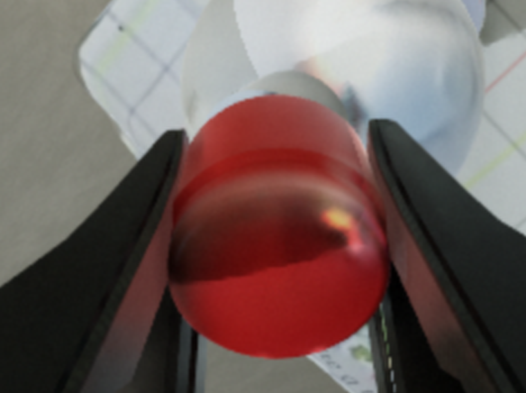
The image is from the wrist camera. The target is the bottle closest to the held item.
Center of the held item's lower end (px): (276, 176)
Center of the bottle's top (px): (261, 152)
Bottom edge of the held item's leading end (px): (276, 252)
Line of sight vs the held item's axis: 25.6°
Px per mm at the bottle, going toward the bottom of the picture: 5.5
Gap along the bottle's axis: 9 mm
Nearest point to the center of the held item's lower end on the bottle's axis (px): (241, 169)
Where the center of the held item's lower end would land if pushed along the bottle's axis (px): (294, 158)
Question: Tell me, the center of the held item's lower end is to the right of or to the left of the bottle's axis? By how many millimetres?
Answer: 6 mm right
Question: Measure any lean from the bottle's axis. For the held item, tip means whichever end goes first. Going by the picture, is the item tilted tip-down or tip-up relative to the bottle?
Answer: tip-up
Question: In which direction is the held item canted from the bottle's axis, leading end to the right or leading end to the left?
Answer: Left
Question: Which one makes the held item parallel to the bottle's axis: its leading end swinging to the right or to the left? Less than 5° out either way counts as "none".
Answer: Right
